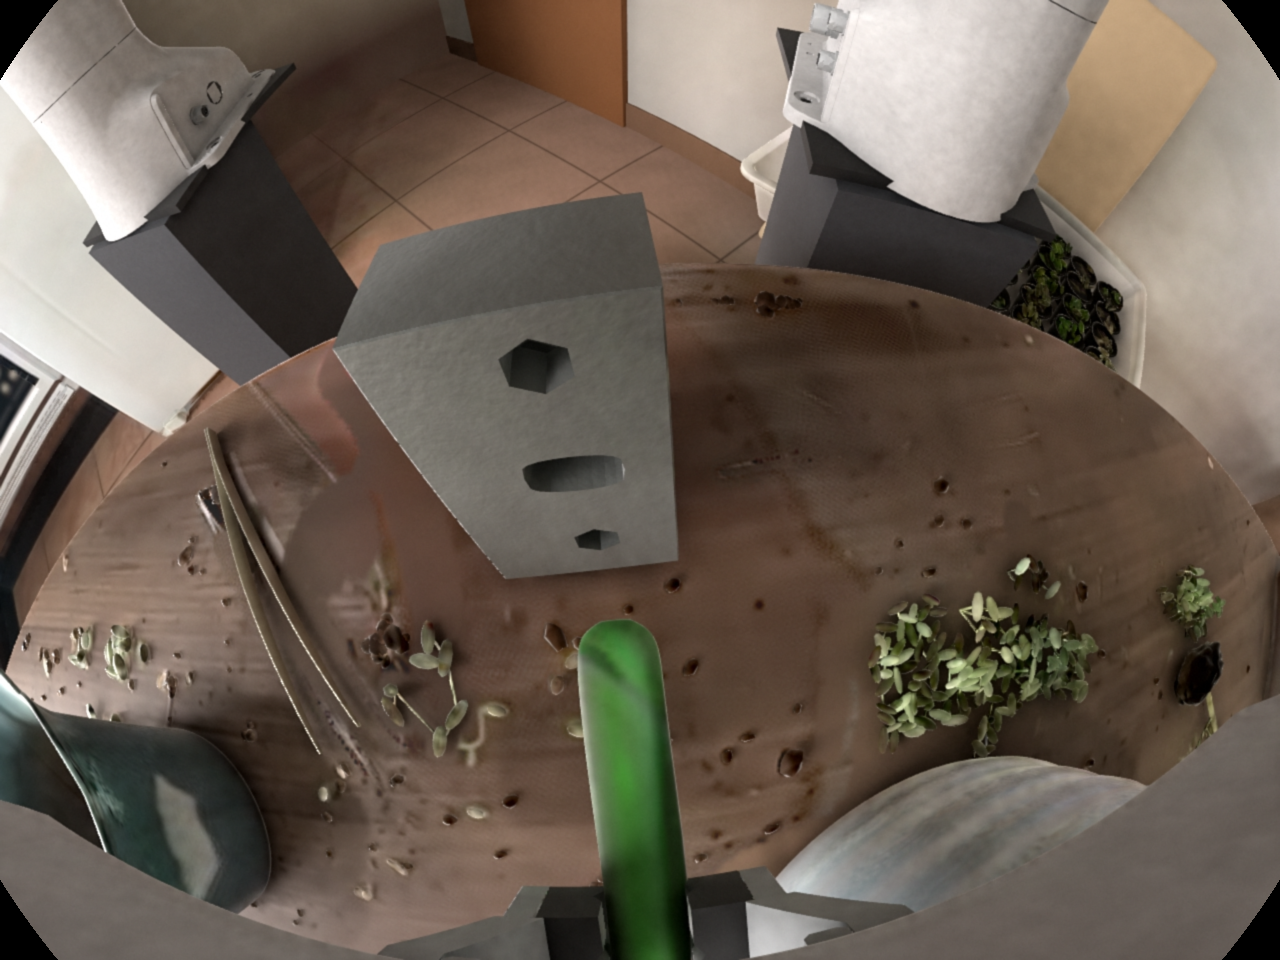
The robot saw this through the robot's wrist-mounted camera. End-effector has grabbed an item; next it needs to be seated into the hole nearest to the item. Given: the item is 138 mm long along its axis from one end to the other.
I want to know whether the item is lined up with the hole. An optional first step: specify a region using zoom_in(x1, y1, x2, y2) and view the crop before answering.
zoom_in(420, 350, 970, 900)
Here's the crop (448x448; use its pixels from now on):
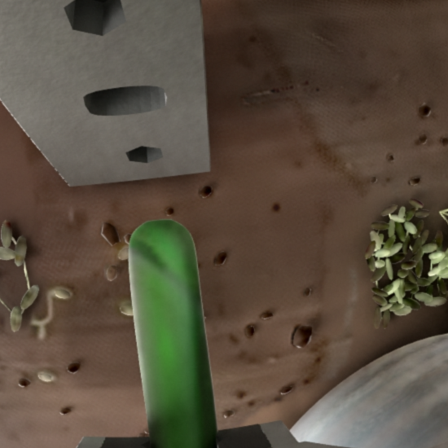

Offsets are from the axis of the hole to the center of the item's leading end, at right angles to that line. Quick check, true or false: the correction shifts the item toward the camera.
True

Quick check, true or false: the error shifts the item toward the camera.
False

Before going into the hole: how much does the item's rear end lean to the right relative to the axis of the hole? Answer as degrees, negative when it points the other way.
0

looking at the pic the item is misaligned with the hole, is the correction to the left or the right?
to the left

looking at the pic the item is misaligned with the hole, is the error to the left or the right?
to the right
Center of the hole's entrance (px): [125, 101]
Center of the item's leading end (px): [158, 221]
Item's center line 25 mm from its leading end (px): [168, 328]
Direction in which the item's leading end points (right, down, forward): [-0.10, -0.84, 0.54]
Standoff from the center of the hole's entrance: 30.9 mm
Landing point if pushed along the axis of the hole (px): [150, 110]
